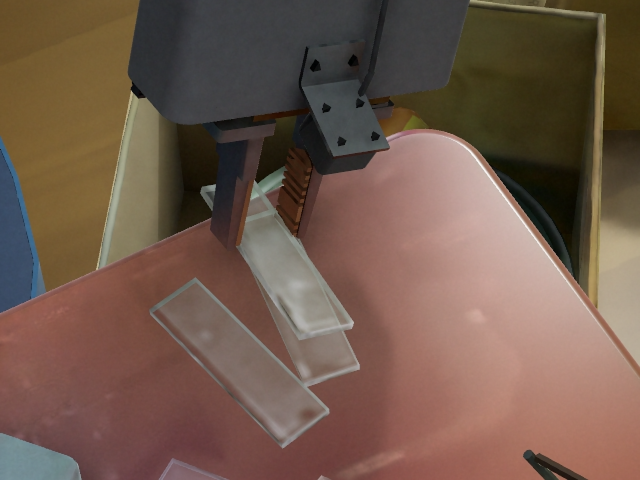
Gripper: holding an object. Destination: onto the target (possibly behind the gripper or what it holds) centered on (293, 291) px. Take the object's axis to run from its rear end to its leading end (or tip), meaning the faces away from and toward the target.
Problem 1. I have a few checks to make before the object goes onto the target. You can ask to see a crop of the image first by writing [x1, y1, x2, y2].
[130, 90, 480, 440]
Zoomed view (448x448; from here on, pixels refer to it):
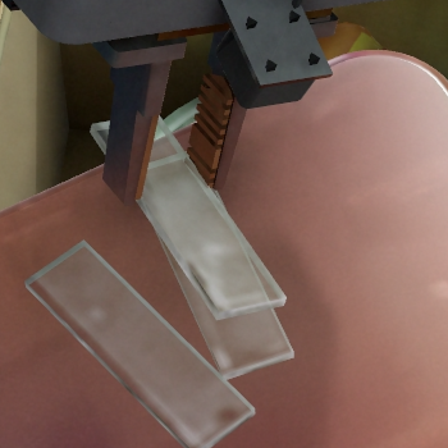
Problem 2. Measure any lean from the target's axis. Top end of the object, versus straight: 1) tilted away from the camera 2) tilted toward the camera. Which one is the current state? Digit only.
1
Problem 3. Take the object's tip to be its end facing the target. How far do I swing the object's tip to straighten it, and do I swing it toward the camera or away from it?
11°, away from the camera
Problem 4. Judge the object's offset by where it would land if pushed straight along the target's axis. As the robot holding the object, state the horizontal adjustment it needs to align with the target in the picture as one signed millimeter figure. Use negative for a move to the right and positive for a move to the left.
-7.3 mm
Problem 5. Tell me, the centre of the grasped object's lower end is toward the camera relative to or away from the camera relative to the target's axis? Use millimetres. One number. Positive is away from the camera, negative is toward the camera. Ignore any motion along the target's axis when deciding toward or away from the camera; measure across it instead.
+3.3
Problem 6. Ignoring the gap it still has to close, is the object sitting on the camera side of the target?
No
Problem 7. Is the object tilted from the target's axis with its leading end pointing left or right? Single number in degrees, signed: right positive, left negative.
-17
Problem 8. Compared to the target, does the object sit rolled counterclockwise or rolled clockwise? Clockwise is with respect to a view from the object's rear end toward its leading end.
Counterclockwise
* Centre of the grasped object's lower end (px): [184, 217]
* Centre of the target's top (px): [209, 258]
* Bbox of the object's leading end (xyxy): [89, 120, 284, 320]
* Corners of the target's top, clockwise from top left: [128, 169], [197, 147], [295, 351], [222, 376]
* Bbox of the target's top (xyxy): [128, 147, 295, 376]
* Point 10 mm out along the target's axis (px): [208, 241]
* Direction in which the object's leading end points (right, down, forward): [-0.25, 0.73, 0.64]
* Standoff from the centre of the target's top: 20.2 mm
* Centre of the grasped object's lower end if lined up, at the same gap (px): [207, 223]
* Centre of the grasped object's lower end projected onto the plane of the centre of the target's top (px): [187, 251]
